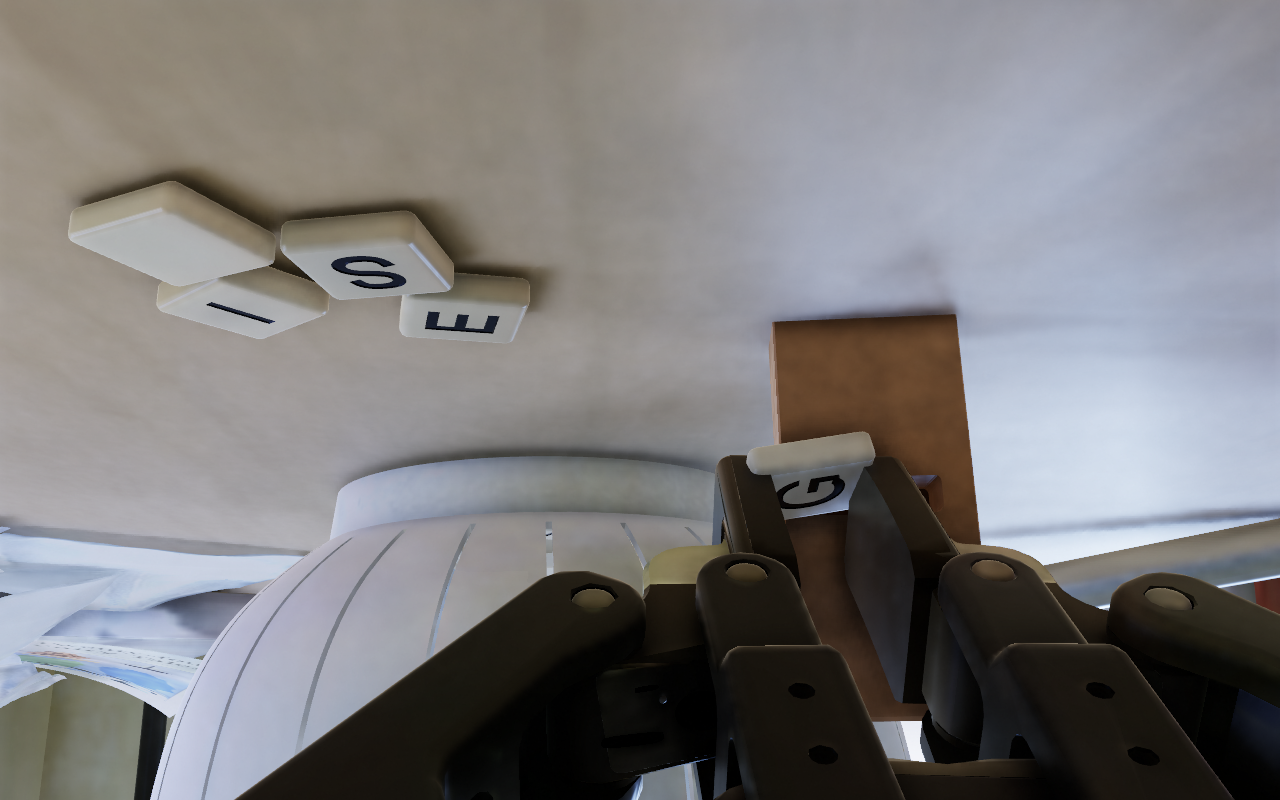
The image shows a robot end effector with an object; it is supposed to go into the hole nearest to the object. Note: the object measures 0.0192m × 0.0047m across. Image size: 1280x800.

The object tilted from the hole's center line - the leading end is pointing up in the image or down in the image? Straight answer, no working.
Down
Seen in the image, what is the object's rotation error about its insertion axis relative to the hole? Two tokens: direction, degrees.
anticlockwise 9
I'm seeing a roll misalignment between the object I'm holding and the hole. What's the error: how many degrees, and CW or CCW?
9° CCW
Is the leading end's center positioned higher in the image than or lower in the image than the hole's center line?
Lower
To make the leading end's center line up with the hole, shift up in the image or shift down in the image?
Up
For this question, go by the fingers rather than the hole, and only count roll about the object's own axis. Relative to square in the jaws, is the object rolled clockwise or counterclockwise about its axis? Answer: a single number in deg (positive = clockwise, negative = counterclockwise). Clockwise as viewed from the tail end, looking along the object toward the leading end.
-9
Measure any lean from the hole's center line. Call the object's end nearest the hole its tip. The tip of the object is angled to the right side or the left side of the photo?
It is angled to the left side.
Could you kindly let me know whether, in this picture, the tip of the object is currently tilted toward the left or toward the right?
The tip is tilted toward the left.
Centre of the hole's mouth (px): (880, 495)
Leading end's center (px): (798, 506)
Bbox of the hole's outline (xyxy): [816, 474, 944, 515]
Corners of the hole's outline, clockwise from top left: (816, 478), (941, 474), (944, 511), (819, 515)
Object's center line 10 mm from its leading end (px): (805, 479)
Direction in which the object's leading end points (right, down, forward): [0.01, 0.52, 0.85]
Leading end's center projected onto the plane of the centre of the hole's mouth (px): (796, 509)
